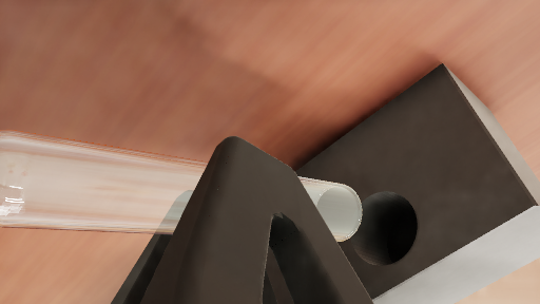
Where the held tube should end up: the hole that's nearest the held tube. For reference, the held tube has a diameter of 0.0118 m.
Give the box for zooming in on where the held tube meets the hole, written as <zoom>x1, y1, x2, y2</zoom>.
<zoom>290, 134, 460, 304</zoom>
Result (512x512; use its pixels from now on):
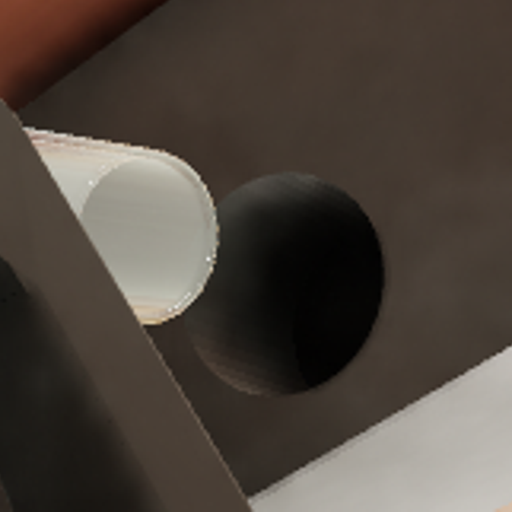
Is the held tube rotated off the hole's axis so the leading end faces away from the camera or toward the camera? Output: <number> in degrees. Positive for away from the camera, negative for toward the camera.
2
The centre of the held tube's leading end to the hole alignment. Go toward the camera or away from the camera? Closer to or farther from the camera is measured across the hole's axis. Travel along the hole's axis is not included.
Toward
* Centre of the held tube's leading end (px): (143, 236)
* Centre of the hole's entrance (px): (278, 282)
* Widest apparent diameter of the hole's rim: 226 px
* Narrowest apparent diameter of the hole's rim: 199 px
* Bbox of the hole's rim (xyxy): [181, 172, 383, 395]
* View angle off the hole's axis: 30°
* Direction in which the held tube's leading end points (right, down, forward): [0.64, 0.14, 0.75]
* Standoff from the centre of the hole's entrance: 15.4 mm
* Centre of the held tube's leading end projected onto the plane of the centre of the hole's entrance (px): (254, 281)
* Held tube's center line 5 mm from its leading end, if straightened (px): (102, 220)
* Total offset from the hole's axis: 1.9 mm
